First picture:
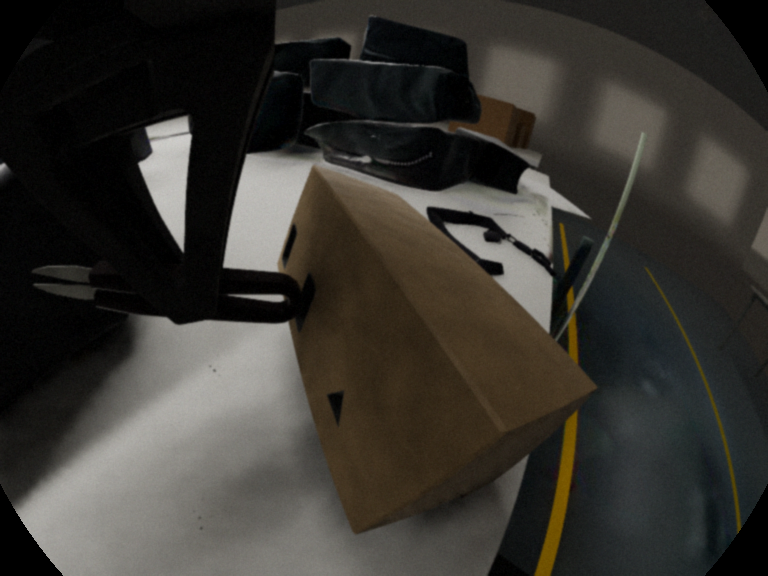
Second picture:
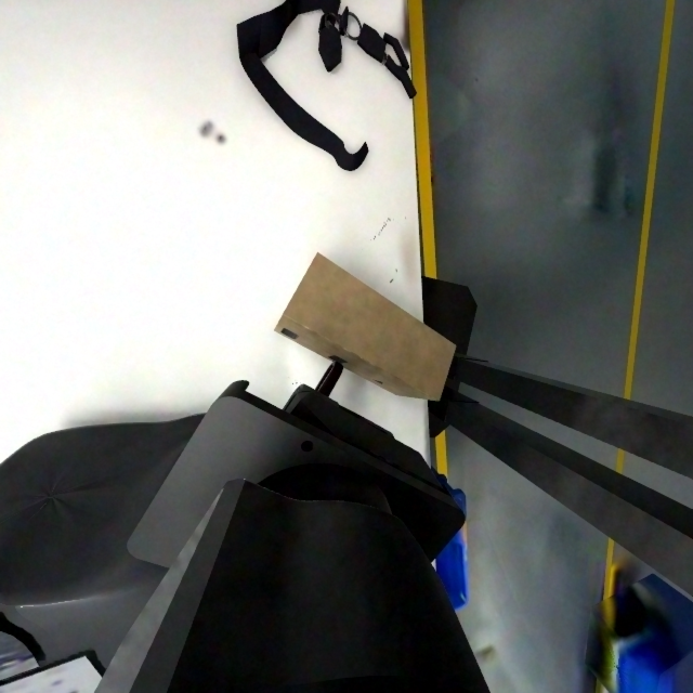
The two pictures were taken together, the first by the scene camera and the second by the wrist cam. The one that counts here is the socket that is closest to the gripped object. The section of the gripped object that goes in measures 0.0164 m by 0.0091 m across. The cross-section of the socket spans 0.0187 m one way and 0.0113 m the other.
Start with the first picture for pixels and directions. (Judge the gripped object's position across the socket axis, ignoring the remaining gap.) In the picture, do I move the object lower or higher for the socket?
Move it lower in the picture.
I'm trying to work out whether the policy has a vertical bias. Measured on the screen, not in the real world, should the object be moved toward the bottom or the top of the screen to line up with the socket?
Bottom
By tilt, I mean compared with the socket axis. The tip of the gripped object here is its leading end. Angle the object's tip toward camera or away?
away
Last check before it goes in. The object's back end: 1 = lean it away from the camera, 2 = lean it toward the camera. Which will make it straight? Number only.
2
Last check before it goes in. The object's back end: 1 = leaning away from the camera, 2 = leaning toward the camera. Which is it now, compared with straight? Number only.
1
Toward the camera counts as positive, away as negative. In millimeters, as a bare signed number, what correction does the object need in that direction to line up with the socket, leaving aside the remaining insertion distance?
-2.8
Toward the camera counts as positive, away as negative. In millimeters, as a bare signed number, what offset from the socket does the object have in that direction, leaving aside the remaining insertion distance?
2.8
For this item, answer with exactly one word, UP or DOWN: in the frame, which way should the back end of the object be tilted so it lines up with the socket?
UP
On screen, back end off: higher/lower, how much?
Lower, 4°
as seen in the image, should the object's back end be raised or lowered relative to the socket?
it should be raised.
